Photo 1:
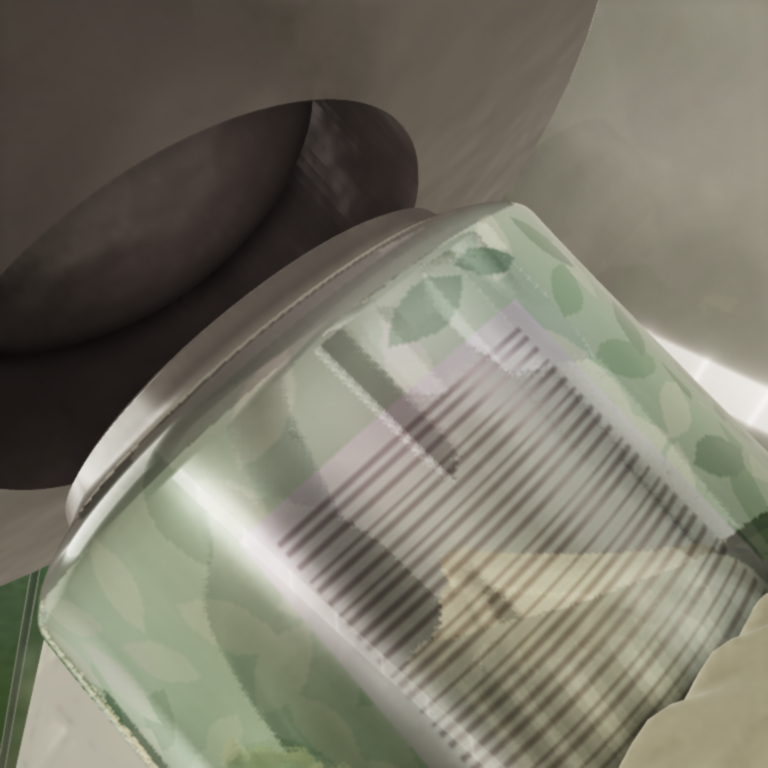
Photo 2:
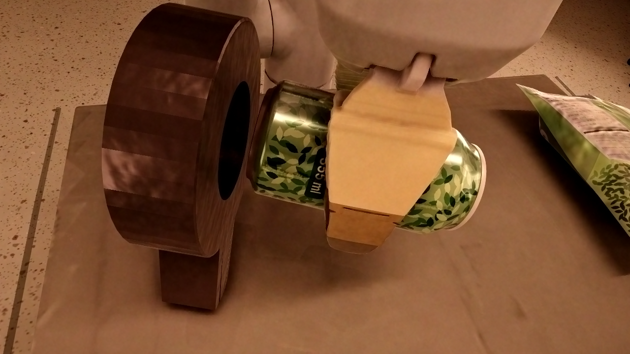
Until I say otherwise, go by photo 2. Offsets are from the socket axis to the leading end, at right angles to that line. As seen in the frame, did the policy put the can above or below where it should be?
Above

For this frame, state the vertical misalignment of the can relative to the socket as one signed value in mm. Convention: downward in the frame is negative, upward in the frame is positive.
+7 mm

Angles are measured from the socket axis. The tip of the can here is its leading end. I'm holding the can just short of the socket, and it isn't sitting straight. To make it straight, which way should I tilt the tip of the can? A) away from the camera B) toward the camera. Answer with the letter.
A

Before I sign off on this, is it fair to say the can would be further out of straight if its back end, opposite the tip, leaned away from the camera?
Yes

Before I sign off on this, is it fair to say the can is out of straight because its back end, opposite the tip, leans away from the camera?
Yes

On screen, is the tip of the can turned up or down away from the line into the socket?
up

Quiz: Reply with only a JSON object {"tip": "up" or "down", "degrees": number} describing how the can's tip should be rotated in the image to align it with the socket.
{"tip": "down", "degrees": 4}

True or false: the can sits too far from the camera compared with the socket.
False
